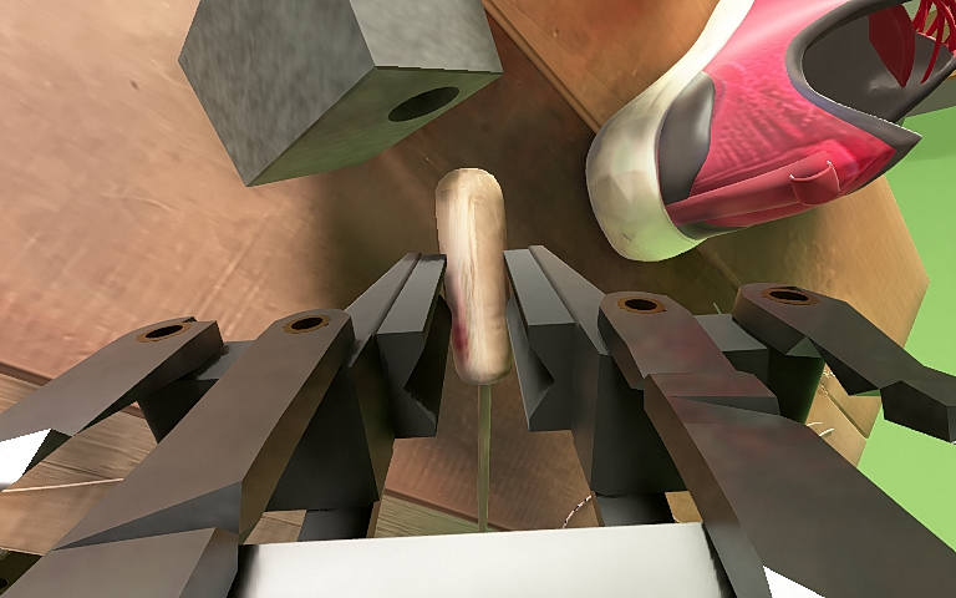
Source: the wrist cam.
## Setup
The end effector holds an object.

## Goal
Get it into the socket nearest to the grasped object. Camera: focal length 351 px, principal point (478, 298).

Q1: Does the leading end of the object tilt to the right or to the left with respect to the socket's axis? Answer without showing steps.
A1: Right

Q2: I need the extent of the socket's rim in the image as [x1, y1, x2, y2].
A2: [388, 86, 459, 121]

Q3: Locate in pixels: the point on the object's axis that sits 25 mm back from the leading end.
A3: (473, 251)

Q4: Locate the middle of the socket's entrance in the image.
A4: (423, 105)

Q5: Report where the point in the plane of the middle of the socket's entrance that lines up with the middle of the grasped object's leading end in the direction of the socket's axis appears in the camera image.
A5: (436, 90)

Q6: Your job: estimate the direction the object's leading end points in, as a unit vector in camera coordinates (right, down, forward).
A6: [-0.09, -0.97, -0.21]

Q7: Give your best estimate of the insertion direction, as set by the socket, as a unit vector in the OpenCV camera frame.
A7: [-0.35, -0.90, -0.27]

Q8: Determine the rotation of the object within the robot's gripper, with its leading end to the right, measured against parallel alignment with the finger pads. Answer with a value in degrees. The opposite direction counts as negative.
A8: -2

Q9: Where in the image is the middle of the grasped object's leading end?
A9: (465, 169)

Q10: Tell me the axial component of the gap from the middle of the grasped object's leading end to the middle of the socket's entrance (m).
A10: 0.0232

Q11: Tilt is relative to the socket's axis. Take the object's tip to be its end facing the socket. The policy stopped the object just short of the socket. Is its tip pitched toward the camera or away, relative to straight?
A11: Its tip is pitched away from the camera.

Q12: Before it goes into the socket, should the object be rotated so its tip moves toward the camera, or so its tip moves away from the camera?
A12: It should be rotated so its tip moves toward the camera.

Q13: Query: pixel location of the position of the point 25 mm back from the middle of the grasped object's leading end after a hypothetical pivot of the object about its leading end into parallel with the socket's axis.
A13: (492, 246)

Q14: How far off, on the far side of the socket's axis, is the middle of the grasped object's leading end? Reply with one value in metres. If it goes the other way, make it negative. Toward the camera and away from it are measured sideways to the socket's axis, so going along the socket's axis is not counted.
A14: -0.0095
